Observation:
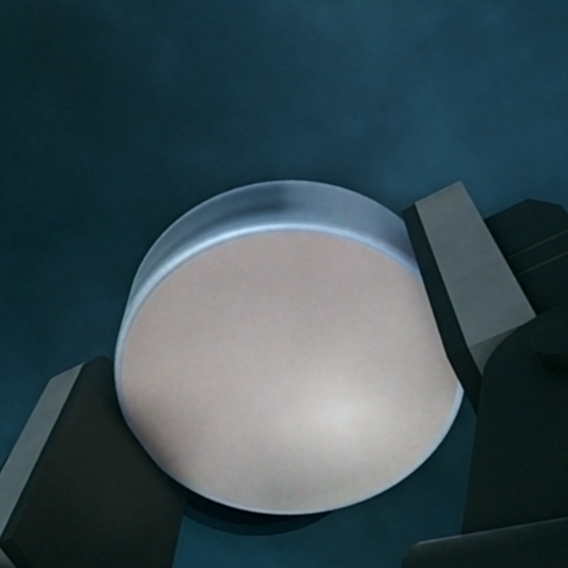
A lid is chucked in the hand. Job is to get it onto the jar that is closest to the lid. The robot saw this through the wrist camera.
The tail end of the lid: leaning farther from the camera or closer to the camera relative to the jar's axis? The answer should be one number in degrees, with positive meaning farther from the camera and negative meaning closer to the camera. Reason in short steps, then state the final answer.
If it were straight, the lid would be seen about 19° from end-on
It's seen about 30° from end-on
Its tail end leans 30 - 19 = 11° farther from the camera, so its leading end points closer to the camera
=> 11

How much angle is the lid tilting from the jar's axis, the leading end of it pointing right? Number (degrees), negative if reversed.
-10

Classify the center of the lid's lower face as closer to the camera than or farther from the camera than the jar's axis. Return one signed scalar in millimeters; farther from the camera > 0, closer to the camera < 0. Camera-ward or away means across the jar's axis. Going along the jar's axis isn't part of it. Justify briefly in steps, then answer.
Leading end at (285, 331), jar at (245, 424)
Gap along the axis ≈ 7.1 mm
Pushed straight on, it lands at (290, 315)
Its miss has a component of 117.5 px closer to the camera
Scale that way ≈ 6.81 px/mm
Offset = 117.5 / 6.81 = 17.3 mm
=> -17.3
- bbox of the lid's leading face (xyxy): [127, 179, 447, 457]
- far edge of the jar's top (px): (209, 529)
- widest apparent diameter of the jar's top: 257 px
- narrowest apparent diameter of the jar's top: 229 px
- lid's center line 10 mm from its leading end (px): (286, 375)
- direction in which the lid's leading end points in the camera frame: [0.07, -0.53, 0.84]
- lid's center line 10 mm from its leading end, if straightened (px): (276, 358)
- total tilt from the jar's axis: 14°
